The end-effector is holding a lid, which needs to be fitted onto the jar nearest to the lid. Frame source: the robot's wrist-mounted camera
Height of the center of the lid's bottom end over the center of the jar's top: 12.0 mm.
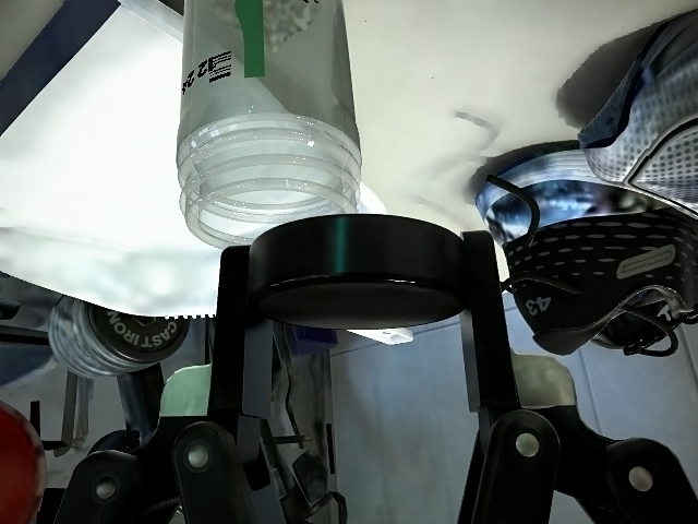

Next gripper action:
Swing the lid's tail end 5° right, pivoting on its leading end. Shift the lid 20 mm left and 7 mm away from the camera. Then slide it straight on.

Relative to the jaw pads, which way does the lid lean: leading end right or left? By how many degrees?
2° right

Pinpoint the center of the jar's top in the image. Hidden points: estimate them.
(273, 226)

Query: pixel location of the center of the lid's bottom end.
(357, 255)

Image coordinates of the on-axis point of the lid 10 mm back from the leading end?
(357, 297)

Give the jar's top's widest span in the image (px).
172

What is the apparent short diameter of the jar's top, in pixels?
72

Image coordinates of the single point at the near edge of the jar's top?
(263, 185)

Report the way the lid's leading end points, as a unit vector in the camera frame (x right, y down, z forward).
[0.00, -0.95, 0.32]

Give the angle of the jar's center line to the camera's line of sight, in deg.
66

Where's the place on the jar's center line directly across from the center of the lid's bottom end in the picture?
(274, 271)

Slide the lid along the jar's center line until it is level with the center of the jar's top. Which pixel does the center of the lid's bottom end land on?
(353, 209)

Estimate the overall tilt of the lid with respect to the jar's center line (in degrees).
5
